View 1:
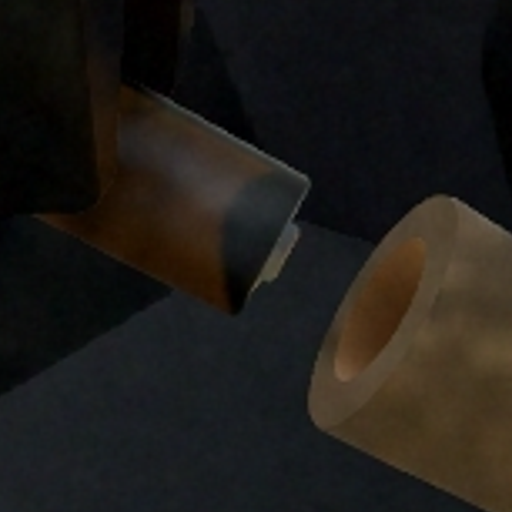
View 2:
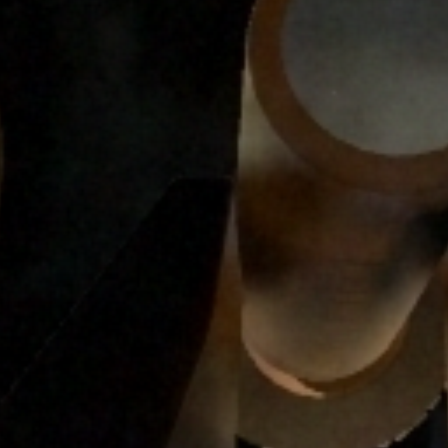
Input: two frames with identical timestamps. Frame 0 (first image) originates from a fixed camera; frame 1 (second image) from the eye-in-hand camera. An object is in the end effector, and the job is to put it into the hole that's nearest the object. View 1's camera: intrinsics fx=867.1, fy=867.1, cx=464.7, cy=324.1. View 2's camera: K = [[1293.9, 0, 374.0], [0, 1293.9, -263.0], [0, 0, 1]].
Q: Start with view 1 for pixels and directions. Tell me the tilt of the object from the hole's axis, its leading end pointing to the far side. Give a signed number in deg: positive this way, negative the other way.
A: -11
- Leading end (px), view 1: (287, 256)
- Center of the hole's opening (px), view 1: (378, 307)
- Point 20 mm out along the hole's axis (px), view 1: (181, 195)
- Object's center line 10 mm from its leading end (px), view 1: (183, 201)
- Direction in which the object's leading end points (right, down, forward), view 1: [0.86, 0.47, 0.20]
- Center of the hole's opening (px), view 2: (323, 298)
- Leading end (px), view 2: (318, 287)
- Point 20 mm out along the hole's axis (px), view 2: (306, 279)
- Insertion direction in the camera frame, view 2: [0.03, 0.45, 0.89]
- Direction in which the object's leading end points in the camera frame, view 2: [-0.11, 0.58, 0.81]
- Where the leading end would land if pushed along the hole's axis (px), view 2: (325, 295)
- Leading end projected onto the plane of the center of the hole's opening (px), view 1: (377, 308)
